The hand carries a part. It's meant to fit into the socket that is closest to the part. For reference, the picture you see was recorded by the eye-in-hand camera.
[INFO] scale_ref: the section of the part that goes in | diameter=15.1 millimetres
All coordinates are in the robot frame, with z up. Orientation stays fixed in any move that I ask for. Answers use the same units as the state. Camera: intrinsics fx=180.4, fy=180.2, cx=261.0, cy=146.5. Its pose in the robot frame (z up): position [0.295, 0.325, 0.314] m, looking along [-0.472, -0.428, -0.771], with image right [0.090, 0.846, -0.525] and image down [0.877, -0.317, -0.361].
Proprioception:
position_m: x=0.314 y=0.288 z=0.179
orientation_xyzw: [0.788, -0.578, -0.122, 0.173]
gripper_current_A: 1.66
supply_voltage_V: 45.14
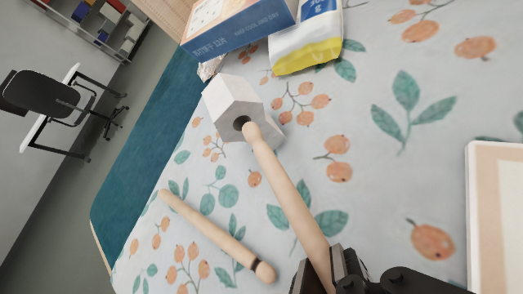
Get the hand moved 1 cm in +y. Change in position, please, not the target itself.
x=0.000 y=0.010 z=0.000
